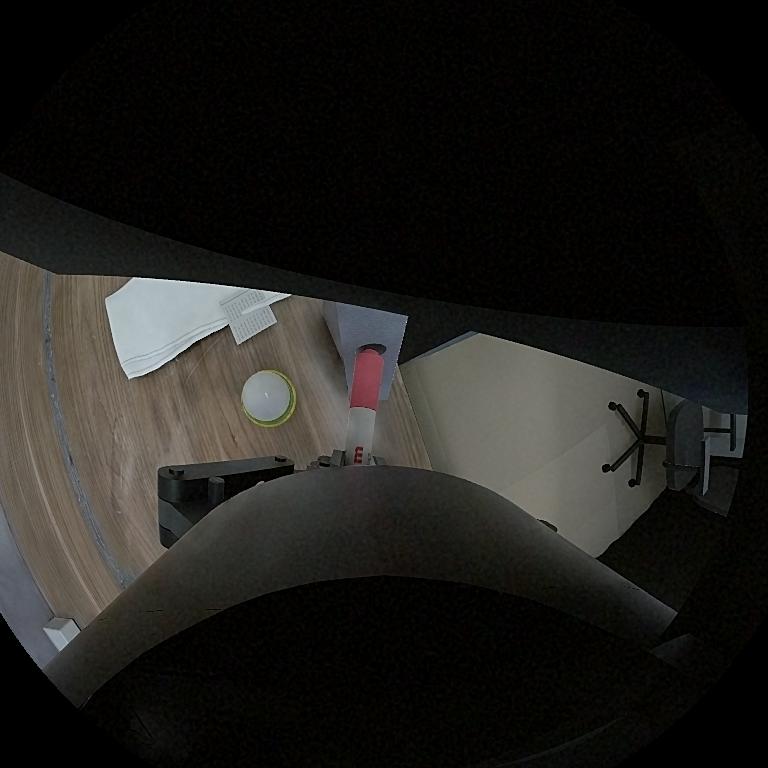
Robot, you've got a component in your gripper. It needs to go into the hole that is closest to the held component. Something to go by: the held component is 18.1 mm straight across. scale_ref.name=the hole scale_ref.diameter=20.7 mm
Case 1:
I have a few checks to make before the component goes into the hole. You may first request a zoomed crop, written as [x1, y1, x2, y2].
[300, 290, 470, 460]
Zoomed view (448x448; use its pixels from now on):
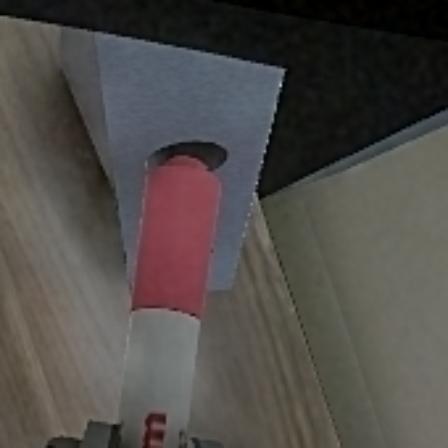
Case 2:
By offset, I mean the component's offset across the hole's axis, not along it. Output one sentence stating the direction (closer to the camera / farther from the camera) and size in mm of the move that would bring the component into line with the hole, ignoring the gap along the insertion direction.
Move it 4.3 mm farther from the camera.
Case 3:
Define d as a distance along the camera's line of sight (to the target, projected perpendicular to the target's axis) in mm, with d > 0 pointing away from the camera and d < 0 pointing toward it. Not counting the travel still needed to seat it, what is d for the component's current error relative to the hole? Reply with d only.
-4.3
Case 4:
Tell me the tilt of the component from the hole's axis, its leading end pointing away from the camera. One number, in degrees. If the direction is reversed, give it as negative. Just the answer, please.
0.9
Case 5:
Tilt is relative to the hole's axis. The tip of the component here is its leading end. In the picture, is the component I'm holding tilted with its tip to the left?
No
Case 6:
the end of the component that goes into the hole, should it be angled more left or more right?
left
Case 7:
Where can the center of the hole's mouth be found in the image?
[186, 160]
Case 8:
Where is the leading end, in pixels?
[186, 164]
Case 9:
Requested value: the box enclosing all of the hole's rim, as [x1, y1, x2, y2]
[145, 141, 227, 178]
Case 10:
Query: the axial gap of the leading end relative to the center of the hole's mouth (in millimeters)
3.1 mm
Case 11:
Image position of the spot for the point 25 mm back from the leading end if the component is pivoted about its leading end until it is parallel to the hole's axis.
[199, 261]
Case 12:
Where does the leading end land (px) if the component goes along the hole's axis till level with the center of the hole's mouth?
[184, 153]
